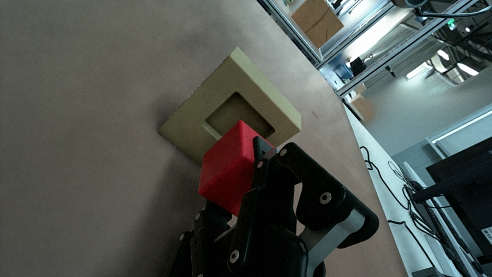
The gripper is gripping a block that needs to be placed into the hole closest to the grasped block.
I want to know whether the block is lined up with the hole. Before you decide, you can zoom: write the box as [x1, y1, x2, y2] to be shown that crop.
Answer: [180, 50, 330, 200]
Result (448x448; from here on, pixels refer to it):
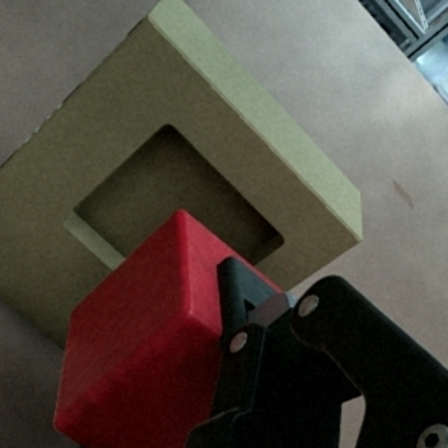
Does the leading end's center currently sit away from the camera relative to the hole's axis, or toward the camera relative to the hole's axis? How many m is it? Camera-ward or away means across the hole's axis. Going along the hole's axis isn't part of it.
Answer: Away, 0.0117 m
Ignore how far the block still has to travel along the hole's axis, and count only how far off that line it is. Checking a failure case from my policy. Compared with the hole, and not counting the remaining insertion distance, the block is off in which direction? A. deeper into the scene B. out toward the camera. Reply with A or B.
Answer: A
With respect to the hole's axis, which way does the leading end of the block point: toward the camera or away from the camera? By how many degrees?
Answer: Away, 4 degrees
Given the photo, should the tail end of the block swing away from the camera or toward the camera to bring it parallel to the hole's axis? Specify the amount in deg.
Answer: Away, 4 degrees
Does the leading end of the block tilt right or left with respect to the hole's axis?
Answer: Left
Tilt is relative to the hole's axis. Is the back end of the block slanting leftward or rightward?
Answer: It slants rightward.
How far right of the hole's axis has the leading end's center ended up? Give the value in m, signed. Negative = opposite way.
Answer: 0.0112
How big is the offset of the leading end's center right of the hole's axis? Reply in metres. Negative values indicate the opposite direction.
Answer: 0.0112
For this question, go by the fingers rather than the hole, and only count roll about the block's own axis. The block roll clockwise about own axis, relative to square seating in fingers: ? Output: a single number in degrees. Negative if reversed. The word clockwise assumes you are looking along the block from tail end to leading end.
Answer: 0
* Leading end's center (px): (184, 305)
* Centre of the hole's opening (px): (170, 231)
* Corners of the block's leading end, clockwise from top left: (69, 310), (179, 204), (297, 301), (187, 391)
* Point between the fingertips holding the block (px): (182, 334)
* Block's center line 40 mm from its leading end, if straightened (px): (156, 396)
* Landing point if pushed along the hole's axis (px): (194, 272)
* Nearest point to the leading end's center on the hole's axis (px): (158, 263)
